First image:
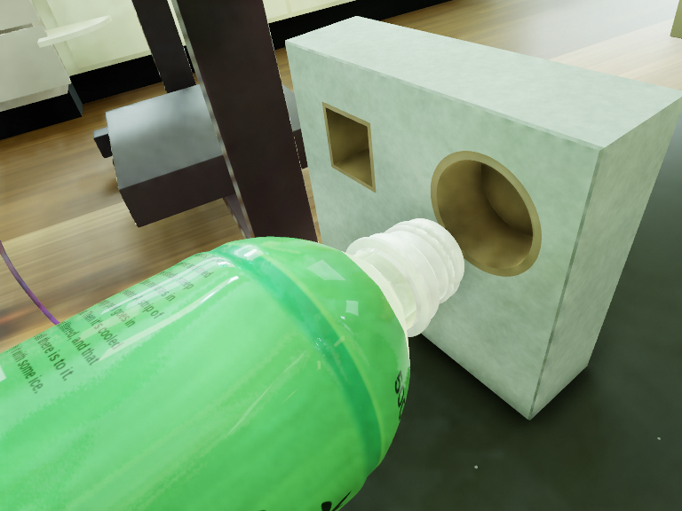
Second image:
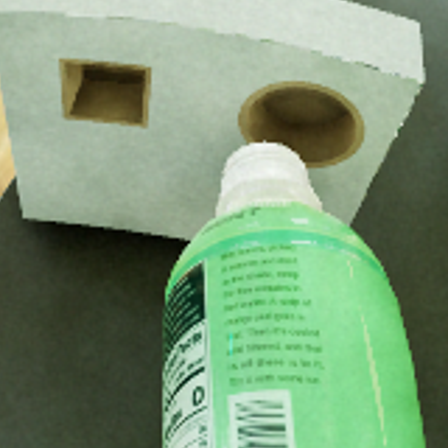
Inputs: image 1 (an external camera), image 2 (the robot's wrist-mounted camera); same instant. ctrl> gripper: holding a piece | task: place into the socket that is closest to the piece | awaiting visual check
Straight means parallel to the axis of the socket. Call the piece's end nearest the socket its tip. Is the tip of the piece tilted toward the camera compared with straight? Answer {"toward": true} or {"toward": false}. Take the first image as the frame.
{"toward": false}

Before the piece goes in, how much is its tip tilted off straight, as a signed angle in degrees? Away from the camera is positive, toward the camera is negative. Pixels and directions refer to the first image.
+10°

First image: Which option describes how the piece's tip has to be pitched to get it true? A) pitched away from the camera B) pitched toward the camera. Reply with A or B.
B

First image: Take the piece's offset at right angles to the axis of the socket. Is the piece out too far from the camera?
Yes

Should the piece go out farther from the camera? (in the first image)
No

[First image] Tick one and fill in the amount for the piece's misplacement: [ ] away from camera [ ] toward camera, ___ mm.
Away from camera, 15.7 mm

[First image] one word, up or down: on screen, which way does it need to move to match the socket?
up

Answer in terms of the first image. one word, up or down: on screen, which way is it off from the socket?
down
